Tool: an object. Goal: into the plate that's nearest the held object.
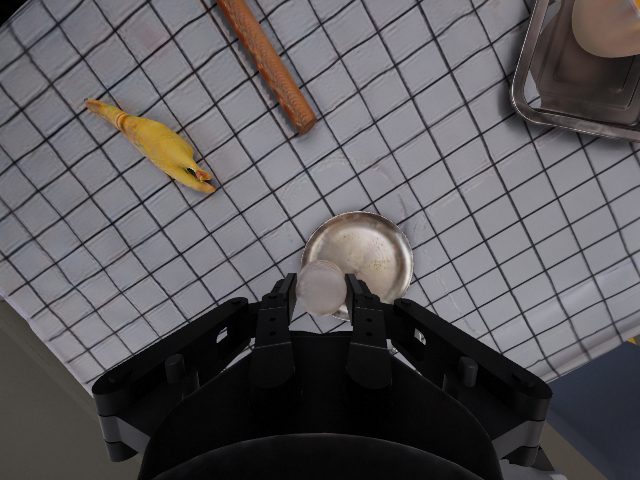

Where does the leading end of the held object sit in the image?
(321, 282)
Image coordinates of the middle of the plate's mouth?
(357, 268)
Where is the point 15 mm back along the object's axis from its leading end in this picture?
(321, 290)
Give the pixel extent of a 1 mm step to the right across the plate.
0.8
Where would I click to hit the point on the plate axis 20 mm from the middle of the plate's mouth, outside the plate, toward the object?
(361, 273)
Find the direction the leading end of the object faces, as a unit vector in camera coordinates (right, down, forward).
[0.01, -0.19, 0.98]
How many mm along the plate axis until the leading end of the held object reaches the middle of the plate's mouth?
Hard to tell at this size: probably 71 to 96 mm. A closer look would help.
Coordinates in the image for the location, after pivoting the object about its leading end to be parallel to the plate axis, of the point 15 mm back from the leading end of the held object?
(321, 289)
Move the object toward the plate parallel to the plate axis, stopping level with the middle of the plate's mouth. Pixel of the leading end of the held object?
(321, 259)
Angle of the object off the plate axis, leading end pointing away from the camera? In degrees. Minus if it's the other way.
-2
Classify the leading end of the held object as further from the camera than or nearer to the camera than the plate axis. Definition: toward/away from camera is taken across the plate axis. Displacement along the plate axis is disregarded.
nearer
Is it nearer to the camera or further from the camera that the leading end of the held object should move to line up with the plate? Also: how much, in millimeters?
further, 26 mm
